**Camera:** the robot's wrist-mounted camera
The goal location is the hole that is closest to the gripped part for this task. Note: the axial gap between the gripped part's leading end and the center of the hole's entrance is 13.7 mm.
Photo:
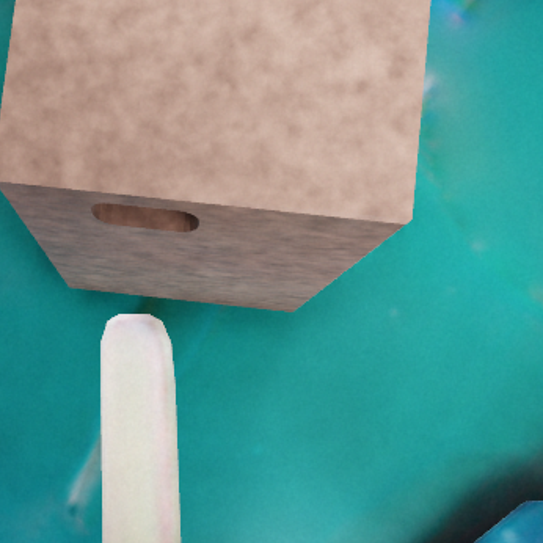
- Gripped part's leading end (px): (134, 314)
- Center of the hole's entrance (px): (145, 218)
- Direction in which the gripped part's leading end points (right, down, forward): [-0.02, -1.00, 0.07]
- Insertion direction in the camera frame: [0.12, -0.99, 0.08]
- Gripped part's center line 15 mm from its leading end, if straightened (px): (122, 421)
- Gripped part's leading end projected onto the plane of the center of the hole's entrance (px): (145, 219)
